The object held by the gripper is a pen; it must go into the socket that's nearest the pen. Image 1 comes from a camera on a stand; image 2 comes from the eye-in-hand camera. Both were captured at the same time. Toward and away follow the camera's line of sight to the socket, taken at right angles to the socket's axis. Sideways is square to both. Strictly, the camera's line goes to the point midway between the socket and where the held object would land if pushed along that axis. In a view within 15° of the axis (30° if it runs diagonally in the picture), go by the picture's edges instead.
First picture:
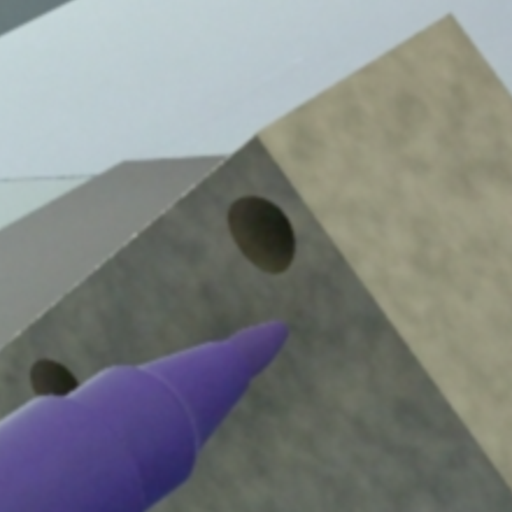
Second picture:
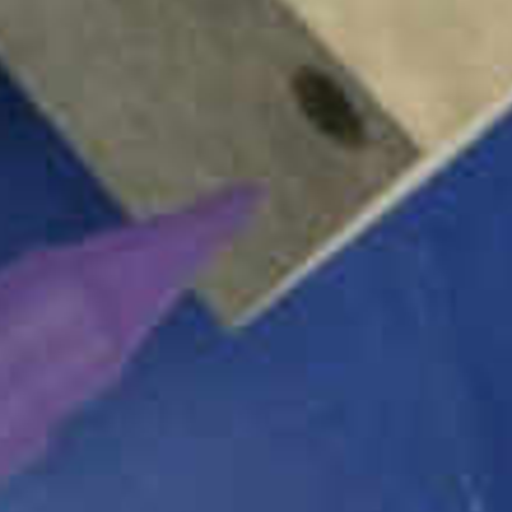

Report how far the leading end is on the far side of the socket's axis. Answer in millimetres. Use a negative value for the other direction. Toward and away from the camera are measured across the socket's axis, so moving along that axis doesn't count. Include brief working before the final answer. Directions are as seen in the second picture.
The second picture: leading end at (261, 187), socket at (328, 108)
The first picture: leading end at (285, 326), socket at (262, 233)
Let g be the gap along the axis, d the offset away from the second picture's camera, and s the offset downward in the second picture
s ≈ 1.7 mm
In the second picture it looks 8.5 mm out along the axis: 0.92 g + 0.39 d = 8.5
In the first picture it looks 8.8 mm across the axis (down is positive): 1.0 d + 0.03 s = 8.8
Solving: g = 5.5 mm, d = 8.7 mm
So: 8.7

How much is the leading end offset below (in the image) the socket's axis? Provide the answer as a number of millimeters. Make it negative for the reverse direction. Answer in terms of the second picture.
1.7

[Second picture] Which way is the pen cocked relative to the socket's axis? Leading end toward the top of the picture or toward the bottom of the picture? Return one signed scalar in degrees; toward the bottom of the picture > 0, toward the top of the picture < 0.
4
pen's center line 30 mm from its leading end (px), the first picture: (67, 479)
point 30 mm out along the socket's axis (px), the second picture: (42, 329)
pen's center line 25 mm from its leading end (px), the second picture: (21, 347)
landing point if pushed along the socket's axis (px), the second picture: (309, 150)
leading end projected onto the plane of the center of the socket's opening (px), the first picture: (319, 302)

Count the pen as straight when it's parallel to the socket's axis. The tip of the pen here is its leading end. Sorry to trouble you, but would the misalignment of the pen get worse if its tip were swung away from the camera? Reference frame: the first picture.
No

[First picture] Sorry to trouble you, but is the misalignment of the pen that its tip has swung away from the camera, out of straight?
No
